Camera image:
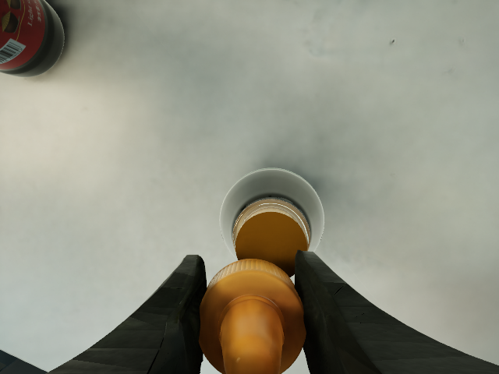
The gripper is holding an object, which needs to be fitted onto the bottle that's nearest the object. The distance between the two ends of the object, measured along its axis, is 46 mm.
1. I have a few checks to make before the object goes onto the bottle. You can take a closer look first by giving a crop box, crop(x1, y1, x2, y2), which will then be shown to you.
crop(140, 94, 420, 374)
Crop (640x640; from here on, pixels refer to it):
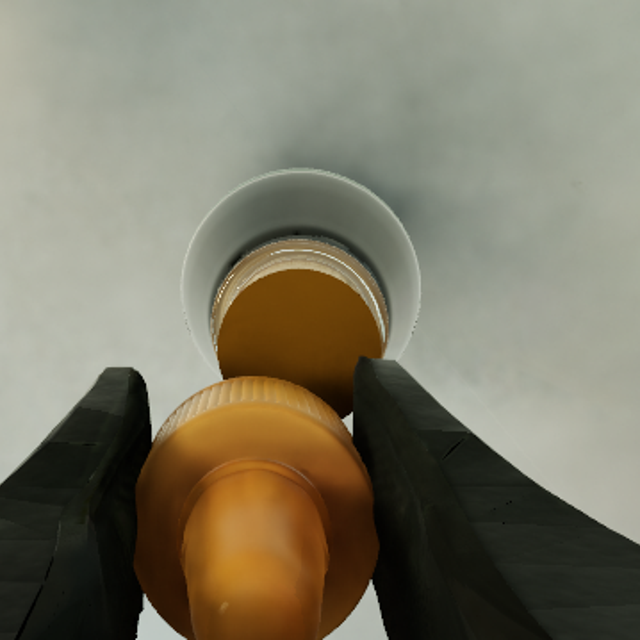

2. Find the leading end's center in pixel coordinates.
(253,487)

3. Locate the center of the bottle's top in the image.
(298,350)

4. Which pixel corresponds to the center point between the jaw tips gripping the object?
(250,418)

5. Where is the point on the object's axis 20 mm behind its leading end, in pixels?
(254,534)

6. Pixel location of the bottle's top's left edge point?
(216,341)

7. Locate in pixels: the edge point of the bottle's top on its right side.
(381,359)

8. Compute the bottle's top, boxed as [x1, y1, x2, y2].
[217, 269, 380, 430]

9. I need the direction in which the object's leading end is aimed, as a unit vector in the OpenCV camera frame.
[0.00, 0.05, 1.00]

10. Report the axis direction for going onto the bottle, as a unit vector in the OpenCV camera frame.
[0.06, -0.05, 1.00]

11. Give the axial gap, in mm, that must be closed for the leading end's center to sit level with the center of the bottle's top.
Can't tell exactly when looking along the axis: about 11 to 25 mm. A look from the side would settle it.

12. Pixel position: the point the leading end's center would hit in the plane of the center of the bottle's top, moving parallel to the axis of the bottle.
(258,455)

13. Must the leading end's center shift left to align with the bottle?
no

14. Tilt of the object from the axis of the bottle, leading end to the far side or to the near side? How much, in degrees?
6° to the far side

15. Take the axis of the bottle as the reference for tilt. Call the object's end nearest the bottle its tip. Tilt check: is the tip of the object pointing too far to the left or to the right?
left

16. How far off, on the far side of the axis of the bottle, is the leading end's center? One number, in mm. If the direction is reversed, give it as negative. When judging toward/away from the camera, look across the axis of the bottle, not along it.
+17.1

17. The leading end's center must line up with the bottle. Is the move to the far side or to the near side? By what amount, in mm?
17.1 mm to the near side

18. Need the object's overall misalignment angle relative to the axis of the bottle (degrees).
7
